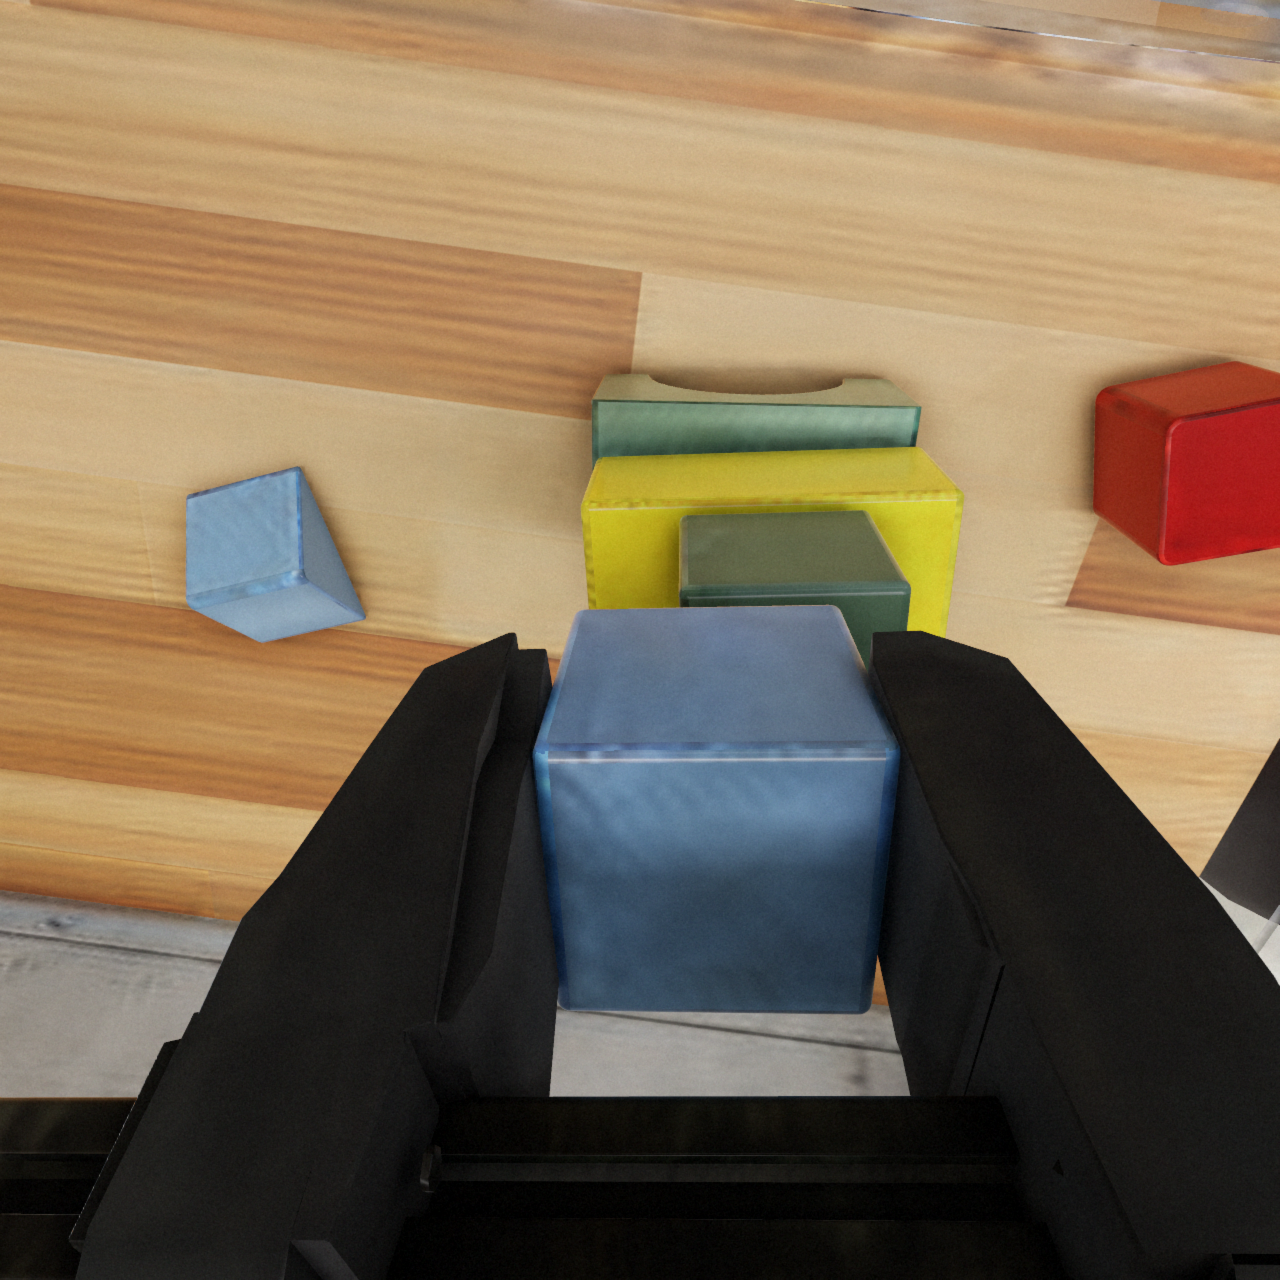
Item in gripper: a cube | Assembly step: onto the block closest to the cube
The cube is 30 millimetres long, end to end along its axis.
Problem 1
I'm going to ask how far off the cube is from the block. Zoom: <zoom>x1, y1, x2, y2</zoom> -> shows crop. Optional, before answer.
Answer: <zoom>310, 370, 940, 1000</zoom>
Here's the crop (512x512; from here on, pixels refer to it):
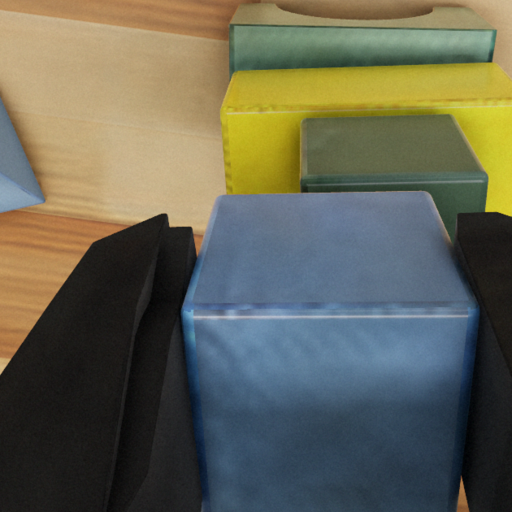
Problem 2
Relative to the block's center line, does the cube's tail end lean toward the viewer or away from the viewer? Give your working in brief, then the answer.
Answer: Leading end at (321, 282)
30 mm back along its center line: (329, 426)
If it were straight, that would be at (326, 436)
The difference has a component of 9.8 px toward the viewer
At about 7.27 px/mm, that's 9.8 / 7.27 = 1.3 mm
Its tail end leans asin(1.3 / 30) = 2° that way, so its leading end points away from the viewer
So: toward
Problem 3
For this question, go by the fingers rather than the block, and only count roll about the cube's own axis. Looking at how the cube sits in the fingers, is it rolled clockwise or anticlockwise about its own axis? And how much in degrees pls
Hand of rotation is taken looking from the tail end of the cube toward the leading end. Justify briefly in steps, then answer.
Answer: Across its leading end, its midline runs from (220, 283) to (424, 281)
Square in the fingers, that would run from (220, 285) to (424, 279)
So it's rolled about 2° clockwise
So: clockwise, 2°
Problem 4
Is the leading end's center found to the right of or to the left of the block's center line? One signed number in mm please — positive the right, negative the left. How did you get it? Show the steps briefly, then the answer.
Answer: Leading end at (321, 282), block at (391, 258)
Gap along the axis ≈ 14.1 mm
Pushed straight on, it lands at (320, 235)
Its miss has a component of 67.8 px to the left
Scale that way ≈ 6.21 px/mm
Offset = 67.8 / 6.21 = 10.9 mm
So: -10.9
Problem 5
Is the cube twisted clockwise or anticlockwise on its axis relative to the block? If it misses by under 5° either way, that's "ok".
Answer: ok
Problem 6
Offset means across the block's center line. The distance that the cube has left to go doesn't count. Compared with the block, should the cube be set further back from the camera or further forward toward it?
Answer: Further back
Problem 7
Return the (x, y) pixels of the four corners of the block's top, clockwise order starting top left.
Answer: (298, 177), (492, 173), (475, 331), (303, 333)
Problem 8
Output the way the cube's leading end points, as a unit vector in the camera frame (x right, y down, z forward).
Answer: [0.04, -0.41, 0.91]
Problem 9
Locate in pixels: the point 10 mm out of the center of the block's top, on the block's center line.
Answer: (398, 292)
